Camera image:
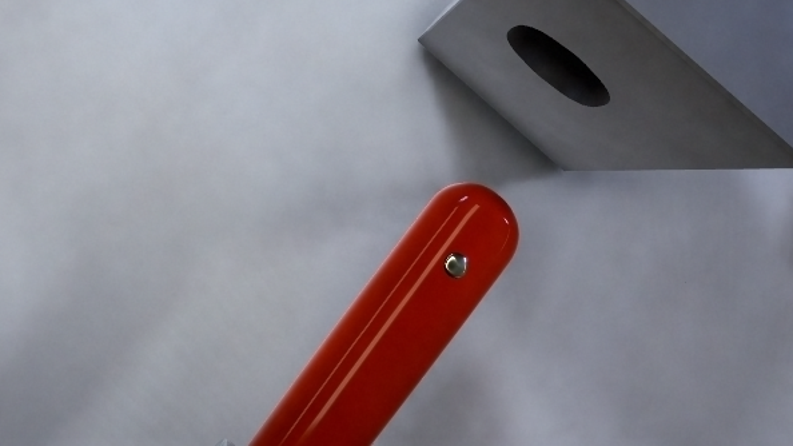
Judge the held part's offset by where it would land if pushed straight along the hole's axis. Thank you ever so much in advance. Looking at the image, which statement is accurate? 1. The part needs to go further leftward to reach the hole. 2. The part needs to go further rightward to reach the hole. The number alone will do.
1

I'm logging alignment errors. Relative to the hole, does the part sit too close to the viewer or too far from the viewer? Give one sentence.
It sits too far from the viewer.
